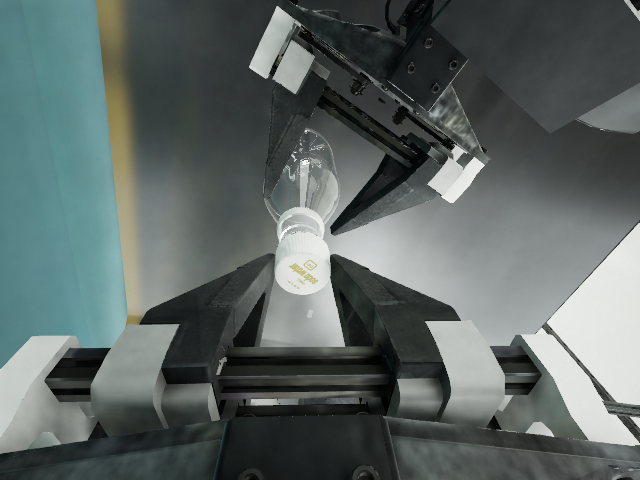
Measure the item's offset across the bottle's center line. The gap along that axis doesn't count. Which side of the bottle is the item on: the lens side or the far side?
the lens side
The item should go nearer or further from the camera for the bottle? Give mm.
Further, 4 mm.
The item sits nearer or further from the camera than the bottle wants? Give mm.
Nearer, 4 mm.
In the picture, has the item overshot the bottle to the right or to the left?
It has overshot to the right.
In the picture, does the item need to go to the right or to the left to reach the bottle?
It needs to go to the left.
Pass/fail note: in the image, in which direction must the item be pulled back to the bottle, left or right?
Left
